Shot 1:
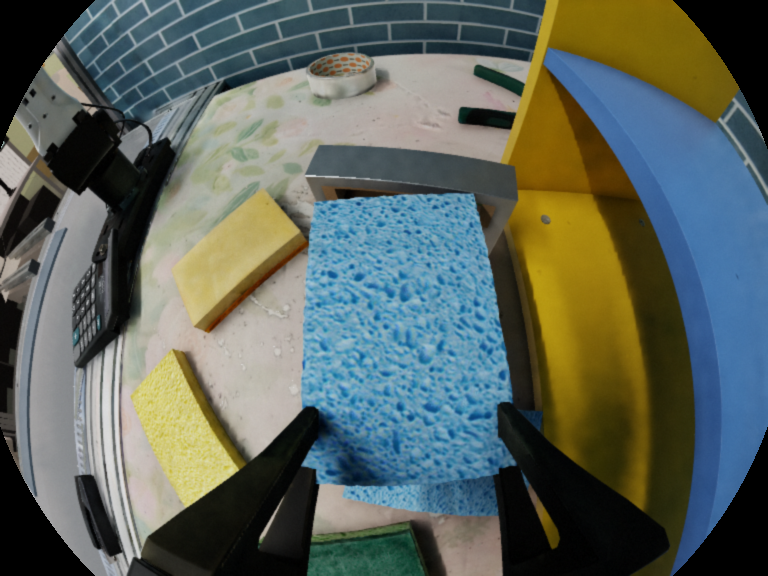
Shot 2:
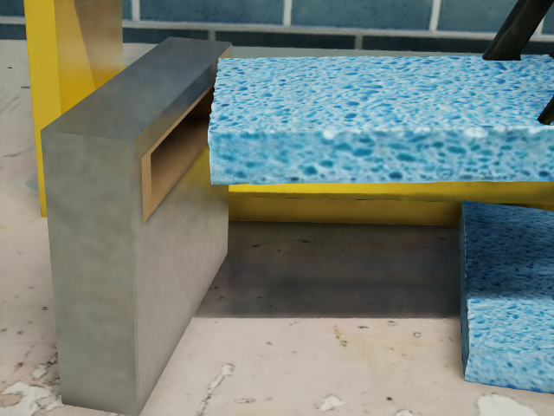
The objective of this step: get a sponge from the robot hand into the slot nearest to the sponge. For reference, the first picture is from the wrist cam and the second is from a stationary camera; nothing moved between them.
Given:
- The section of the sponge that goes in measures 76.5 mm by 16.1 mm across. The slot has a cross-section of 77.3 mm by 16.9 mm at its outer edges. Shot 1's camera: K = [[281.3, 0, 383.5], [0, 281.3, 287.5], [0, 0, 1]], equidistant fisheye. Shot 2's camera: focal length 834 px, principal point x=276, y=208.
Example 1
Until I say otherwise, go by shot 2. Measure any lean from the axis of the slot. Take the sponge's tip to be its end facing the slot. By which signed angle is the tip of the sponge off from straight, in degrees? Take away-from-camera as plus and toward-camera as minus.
-12°
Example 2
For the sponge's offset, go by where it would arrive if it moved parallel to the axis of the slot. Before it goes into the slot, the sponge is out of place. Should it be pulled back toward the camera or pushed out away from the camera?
Pushed out
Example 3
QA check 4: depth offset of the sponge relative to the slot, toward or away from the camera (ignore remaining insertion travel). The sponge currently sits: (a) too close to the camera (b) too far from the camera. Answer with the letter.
a
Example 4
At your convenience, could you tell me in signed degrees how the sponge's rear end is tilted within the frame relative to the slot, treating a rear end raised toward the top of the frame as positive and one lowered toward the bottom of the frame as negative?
+7°
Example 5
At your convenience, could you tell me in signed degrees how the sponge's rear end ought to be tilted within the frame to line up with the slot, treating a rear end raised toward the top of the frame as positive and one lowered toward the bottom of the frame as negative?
-7°
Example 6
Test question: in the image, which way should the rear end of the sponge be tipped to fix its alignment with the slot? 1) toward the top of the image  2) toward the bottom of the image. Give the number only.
2
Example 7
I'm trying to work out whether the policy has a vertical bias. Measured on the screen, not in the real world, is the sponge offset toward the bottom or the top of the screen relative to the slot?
Top
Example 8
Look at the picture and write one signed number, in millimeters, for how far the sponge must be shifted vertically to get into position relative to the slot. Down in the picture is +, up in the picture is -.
+7.7 mm
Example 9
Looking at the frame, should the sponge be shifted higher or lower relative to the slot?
Lower
